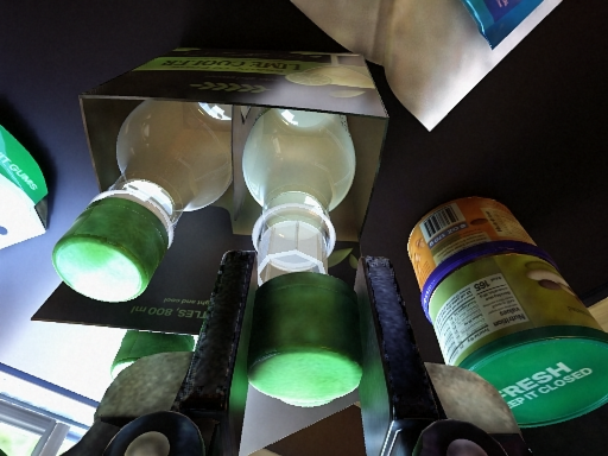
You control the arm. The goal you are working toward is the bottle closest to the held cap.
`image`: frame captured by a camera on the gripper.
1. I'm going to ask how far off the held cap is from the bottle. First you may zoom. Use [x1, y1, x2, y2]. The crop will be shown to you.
[180, 190, 430, 440]
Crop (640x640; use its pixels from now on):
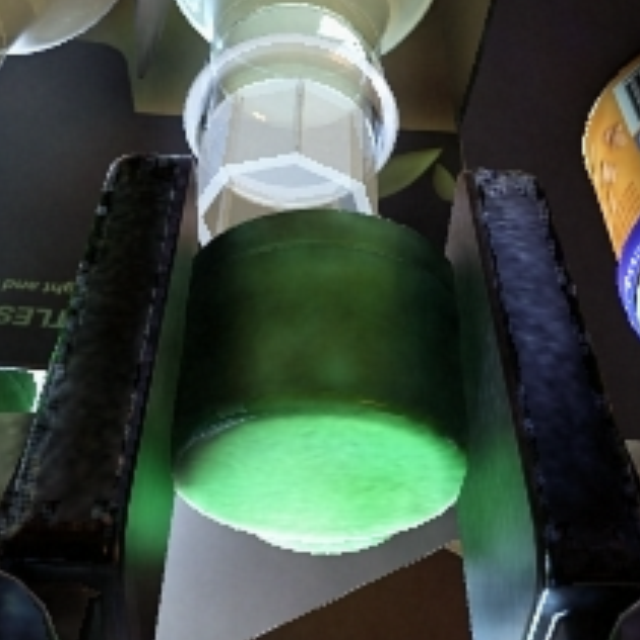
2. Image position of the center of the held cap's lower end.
[321, 298]
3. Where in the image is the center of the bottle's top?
[284, 225]
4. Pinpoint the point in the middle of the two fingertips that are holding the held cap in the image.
[326, 240]
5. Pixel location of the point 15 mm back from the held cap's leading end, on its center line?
[318, 451]
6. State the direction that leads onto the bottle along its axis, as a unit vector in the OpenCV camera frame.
[0.02, -0.59, 0.81]
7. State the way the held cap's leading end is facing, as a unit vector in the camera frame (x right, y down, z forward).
[0.02, -0.67, 0.74]
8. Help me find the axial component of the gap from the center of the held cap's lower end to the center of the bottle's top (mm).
14 mm
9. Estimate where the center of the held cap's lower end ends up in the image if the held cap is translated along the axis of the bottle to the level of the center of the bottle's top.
[323, 193]
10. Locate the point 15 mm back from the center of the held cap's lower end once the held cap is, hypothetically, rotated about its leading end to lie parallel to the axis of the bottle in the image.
[317, 440]
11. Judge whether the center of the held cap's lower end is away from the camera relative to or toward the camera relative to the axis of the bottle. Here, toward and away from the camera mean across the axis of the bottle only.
Toward
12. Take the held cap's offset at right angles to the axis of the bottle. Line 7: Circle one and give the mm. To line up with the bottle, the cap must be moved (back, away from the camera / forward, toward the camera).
Back, away from the camera, 5 mm
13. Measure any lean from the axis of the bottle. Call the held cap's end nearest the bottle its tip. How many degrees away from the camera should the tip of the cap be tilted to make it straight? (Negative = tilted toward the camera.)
6°
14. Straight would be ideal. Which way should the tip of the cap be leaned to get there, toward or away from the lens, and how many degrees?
Away from the lens, 6°
